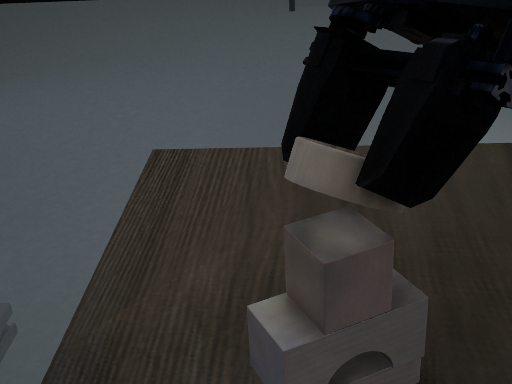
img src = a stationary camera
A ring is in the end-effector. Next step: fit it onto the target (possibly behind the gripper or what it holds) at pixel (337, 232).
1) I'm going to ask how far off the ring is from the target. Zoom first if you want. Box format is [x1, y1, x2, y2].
[240, 40, 490, 290]
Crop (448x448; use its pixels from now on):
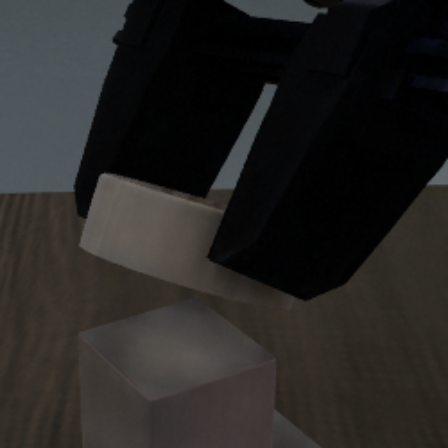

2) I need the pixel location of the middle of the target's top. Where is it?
[175, 344]

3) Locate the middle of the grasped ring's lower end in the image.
[184, 276]

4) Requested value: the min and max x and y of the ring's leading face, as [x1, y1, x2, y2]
[79, 244, 290, 310]

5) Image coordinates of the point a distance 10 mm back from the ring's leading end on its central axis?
[199, 226]

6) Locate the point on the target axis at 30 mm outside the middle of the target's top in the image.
[175, 205]

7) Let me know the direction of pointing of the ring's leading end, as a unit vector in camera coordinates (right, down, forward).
[-0.28, 0.95, 0.12]

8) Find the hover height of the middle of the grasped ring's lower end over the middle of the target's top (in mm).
15.7

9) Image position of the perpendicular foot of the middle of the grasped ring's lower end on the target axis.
[175, 273]

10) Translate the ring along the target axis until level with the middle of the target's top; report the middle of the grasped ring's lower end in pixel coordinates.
[183, 347]

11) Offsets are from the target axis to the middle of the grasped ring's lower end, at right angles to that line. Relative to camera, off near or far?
Near

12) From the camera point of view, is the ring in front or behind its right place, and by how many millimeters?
In front, 1.2 mm

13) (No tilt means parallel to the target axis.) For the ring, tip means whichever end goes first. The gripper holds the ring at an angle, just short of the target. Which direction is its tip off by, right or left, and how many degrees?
Left, 16.5 degrees

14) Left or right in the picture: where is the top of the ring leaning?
Right

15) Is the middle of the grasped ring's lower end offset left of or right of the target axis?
right

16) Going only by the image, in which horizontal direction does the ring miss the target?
Rightward

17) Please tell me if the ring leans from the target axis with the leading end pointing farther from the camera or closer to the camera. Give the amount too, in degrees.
23.0 degrees closer

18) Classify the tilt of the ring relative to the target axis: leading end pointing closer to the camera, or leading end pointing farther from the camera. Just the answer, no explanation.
closer
